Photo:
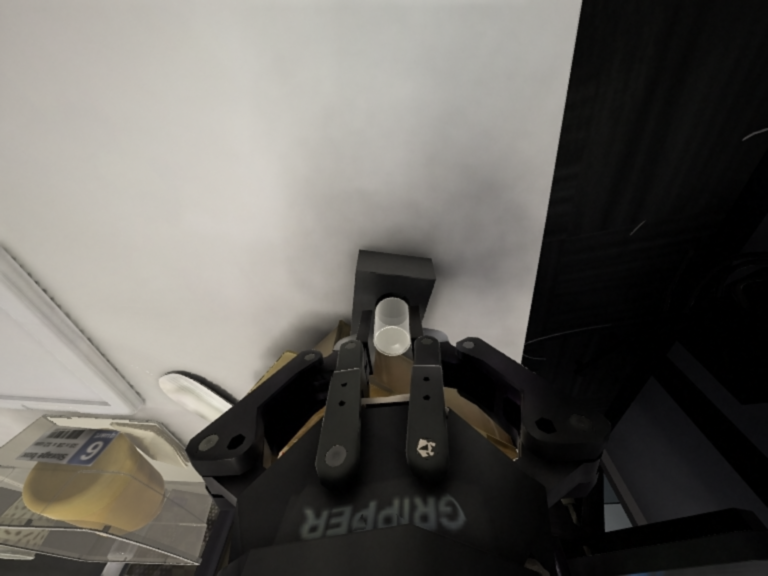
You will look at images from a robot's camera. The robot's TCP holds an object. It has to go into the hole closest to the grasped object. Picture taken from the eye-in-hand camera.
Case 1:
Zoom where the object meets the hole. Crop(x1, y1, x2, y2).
crop(330, 260, 440, 370)
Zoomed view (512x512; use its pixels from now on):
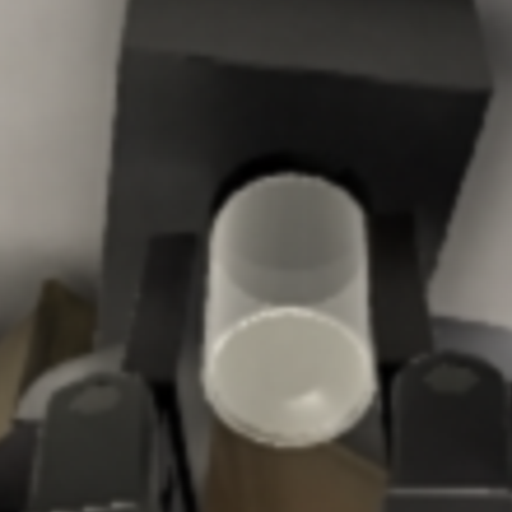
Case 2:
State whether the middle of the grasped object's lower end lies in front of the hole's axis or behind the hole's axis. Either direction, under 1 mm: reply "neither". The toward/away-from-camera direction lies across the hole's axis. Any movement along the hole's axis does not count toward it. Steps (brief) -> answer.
Leading end at [291, 244], hole at [292, 213]
Gap along the axis ≈ 4.8 mm
Pushed straight in, it lands at [291, 222]
Its miss has a component of 9.0 px away from the viewer
Scale that way ≈ 4.79 px/mm
Offset = 9.0 / 4.79 = 1.9 mm
Final answer: Behind
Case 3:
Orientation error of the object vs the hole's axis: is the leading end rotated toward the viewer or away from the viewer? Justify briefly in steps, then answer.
If it were straight, the object would be seen about 45° from end-on
It's seen about 31° from end-on
Its rear end leans 45 - 31 = 14° toward the viewer, so its leading end points away from the viewer
Final answer: Away
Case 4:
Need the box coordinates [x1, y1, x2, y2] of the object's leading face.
[211, 173, 371, 312]
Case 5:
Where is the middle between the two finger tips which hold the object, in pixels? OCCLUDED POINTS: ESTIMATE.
[291, 290]
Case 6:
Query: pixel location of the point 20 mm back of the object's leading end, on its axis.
[290, 321]
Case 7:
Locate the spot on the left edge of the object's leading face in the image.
[211, 245]
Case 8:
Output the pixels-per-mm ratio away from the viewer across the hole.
4.8
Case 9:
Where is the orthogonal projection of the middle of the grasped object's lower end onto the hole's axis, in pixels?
[292, 235]
